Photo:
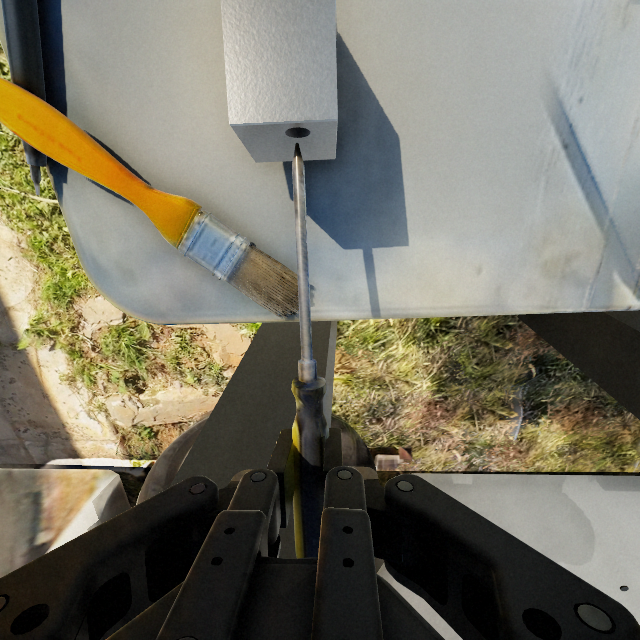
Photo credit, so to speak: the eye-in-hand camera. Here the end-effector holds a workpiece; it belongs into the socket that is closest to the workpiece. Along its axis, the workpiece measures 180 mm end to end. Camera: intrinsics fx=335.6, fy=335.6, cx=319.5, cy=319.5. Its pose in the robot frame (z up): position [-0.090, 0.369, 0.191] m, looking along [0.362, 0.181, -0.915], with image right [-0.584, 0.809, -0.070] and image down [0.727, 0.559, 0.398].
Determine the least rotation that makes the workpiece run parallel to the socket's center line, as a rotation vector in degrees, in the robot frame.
[1, -1, 0]
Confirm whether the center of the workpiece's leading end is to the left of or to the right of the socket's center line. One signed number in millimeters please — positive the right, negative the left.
0
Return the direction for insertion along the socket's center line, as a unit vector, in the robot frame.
[-0.75, -0.61, -0.25]
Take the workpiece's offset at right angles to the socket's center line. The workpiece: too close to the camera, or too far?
Too far
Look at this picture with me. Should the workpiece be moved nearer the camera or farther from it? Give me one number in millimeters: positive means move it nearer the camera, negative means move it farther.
+6 mm
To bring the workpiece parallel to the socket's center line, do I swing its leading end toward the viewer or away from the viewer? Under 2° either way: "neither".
neither
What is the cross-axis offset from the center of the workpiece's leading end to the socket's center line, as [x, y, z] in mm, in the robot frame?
[-1.8, 0.0, 5.3]
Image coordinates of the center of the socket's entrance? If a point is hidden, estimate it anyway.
(297, 132)
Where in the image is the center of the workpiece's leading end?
(297, 143)
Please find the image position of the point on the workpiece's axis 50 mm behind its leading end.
(302, 277)
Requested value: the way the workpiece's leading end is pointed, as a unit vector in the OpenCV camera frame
[-0.03, -0.99, -0.17]
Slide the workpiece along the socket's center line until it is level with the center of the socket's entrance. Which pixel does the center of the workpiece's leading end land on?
(296, 138)
